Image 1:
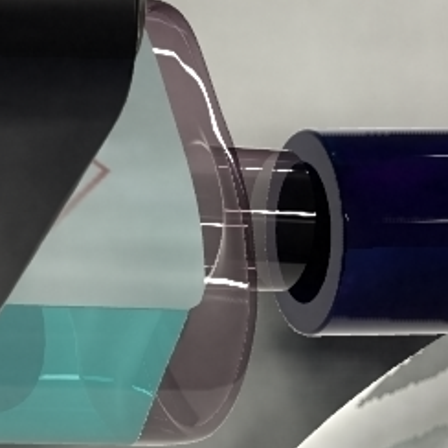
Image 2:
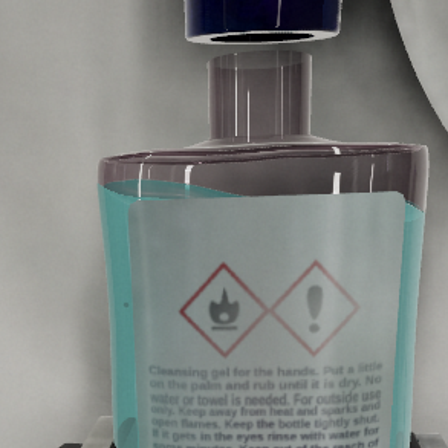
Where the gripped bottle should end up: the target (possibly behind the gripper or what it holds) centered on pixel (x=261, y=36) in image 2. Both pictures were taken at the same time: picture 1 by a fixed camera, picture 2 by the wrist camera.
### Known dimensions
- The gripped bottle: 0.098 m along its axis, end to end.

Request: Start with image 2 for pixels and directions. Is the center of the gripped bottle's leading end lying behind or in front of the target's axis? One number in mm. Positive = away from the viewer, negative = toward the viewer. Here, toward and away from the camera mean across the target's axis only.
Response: -2

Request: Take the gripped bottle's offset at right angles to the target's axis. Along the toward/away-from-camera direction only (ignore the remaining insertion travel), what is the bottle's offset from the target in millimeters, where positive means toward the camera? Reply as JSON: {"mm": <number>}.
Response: {"mm": 2}

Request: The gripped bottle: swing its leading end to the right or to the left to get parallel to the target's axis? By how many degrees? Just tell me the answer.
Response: 0°

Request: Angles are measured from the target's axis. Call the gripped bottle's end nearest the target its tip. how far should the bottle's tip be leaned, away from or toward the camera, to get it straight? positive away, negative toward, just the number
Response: -5°
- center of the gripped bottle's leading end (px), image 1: (280, 220)
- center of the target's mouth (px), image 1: (303, 232)
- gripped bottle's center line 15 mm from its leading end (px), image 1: (152, 214)
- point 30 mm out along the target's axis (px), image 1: (34, 237)
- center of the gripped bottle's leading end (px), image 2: (259, 60)
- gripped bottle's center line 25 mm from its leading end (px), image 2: (259, 237)
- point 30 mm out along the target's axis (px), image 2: (260, 244)
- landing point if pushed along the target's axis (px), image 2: (259, 35)
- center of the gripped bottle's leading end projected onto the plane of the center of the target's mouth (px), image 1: (308, 219)

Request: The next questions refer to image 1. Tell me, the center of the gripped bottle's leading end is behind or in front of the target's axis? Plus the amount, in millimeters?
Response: 1 mm in front
